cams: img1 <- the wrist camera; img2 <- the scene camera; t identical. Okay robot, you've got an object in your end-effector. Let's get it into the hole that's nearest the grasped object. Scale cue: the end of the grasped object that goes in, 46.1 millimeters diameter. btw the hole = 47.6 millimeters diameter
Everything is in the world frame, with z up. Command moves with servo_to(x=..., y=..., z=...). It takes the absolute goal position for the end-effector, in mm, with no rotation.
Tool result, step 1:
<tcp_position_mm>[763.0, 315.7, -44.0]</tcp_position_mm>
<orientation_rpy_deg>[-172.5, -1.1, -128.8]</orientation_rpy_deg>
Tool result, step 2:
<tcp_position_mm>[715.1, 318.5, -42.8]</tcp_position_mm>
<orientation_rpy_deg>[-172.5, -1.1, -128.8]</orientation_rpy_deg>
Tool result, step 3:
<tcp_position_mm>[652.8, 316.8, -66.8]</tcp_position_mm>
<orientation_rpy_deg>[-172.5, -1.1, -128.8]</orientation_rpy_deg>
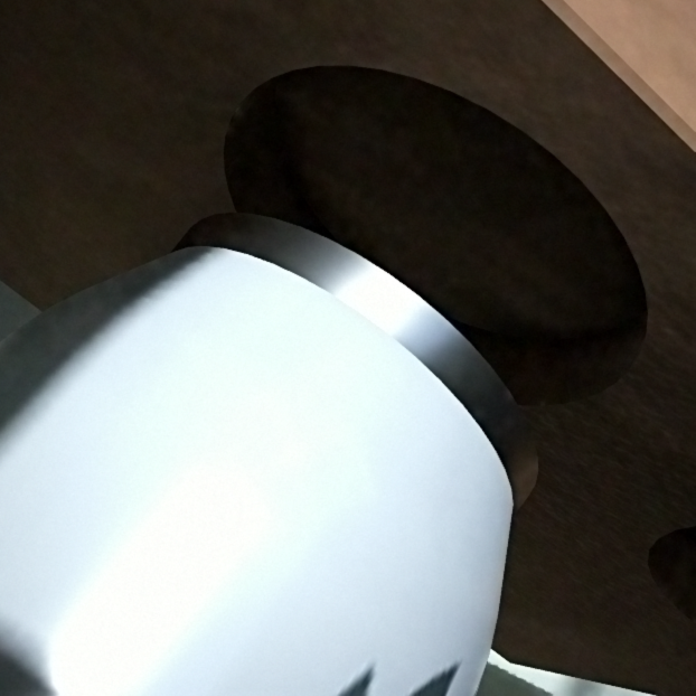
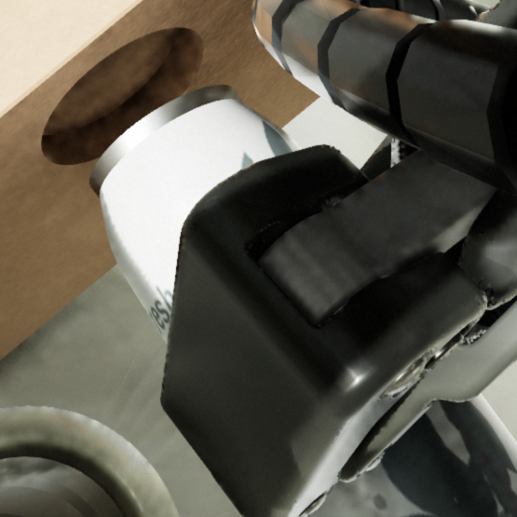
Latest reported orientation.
[-172.5, -1.1, -128.8]
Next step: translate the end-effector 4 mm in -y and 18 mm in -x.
servo_to(x=634.8, y=312.8, z=-66.8)
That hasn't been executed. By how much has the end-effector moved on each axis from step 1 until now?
[-110.2, 1.1, -22.8]
